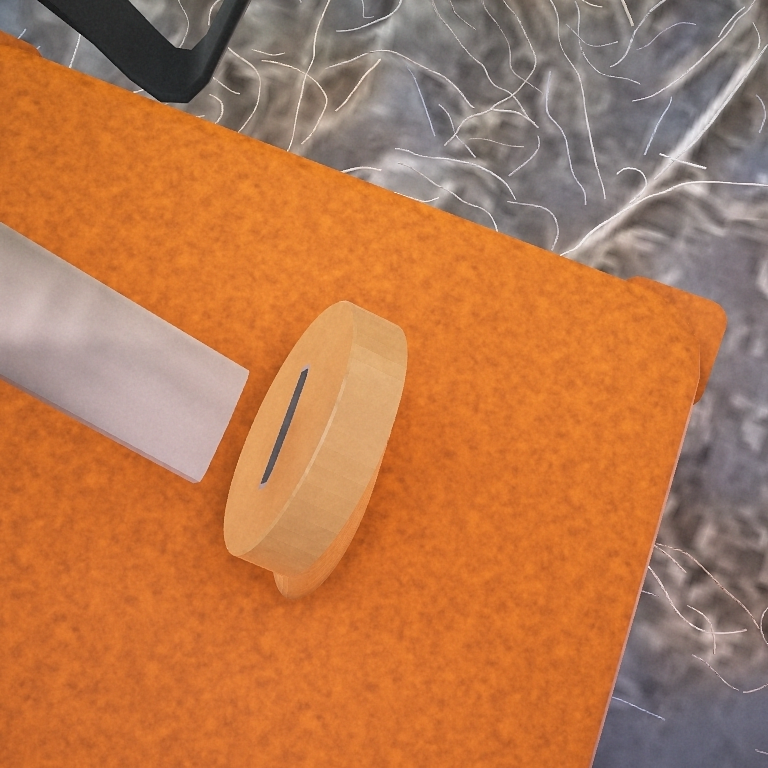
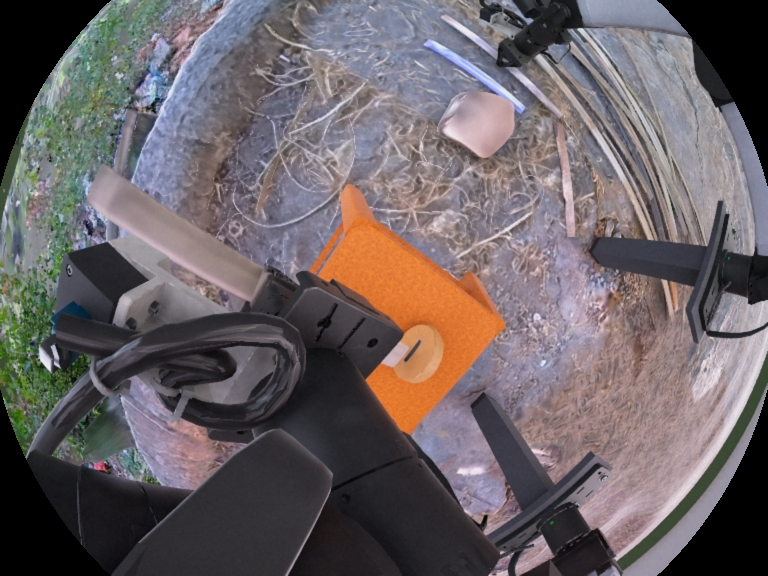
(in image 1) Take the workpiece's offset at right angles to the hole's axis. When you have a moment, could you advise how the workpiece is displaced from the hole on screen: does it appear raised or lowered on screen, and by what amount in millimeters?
Lowered, 6.2 mm
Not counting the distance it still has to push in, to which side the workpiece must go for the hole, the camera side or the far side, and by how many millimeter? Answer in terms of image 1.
To the far side, 10.0 mm.
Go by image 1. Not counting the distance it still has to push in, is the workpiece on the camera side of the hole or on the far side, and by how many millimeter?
On the camera side, 10.0 mm.
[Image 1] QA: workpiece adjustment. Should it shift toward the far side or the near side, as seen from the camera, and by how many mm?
Far side, 10.0 mm
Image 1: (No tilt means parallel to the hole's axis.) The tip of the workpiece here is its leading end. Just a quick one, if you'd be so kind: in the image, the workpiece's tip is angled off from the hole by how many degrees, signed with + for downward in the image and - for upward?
+5.9°
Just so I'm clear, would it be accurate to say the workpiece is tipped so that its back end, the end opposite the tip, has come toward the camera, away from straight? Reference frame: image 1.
Yes
